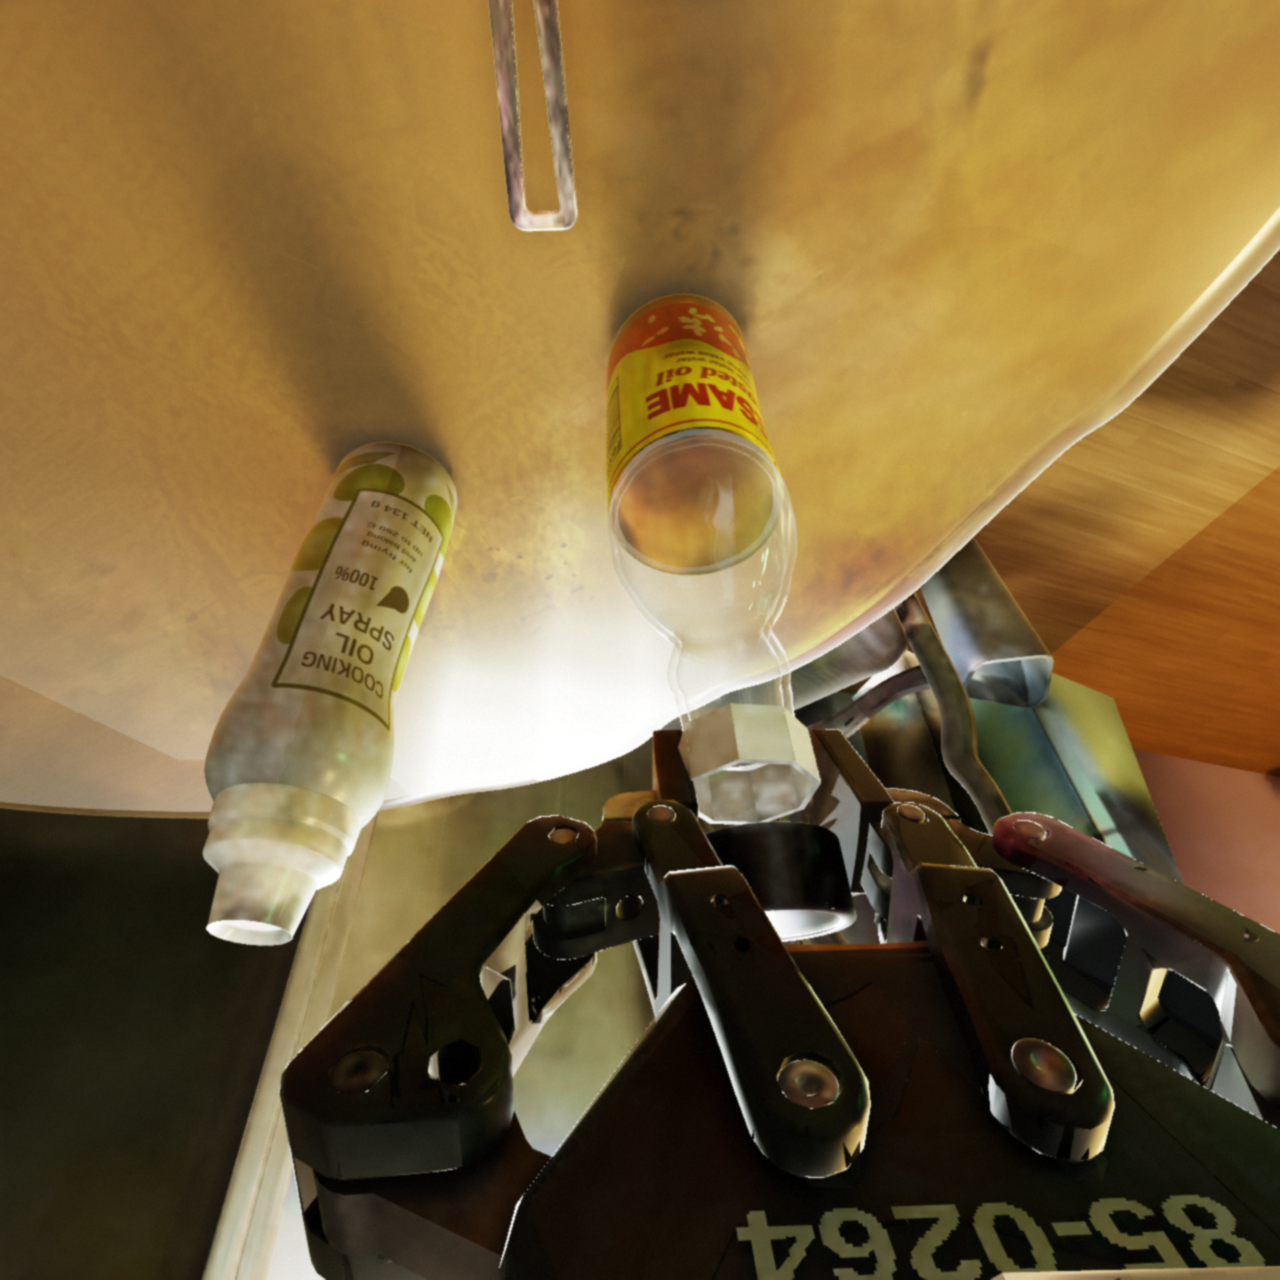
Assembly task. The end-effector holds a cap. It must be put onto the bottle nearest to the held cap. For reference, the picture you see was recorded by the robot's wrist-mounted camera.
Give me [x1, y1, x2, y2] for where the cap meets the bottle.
[620, 700, 870, 950]
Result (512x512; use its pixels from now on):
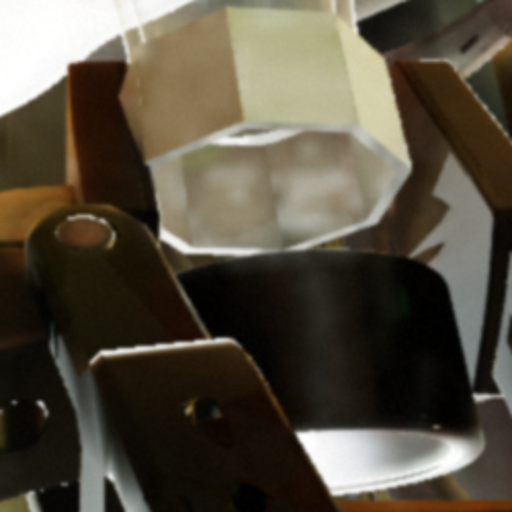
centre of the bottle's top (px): [267, 193]
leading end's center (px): [283, 300]
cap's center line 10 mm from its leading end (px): [296, 395]
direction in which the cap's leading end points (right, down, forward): [-0.04, -0.82, 0.57]
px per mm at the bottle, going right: 9.6
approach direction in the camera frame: [-0.04, -0.75, 0.66]
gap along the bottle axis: 6.7 mm
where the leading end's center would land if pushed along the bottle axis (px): [274, 243]
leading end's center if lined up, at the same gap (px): [276, 252]
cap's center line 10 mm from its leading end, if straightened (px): [298, 392]
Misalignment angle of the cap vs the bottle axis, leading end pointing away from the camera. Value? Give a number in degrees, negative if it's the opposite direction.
-7
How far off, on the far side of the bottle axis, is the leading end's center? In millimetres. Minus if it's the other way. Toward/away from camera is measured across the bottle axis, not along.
+11.8
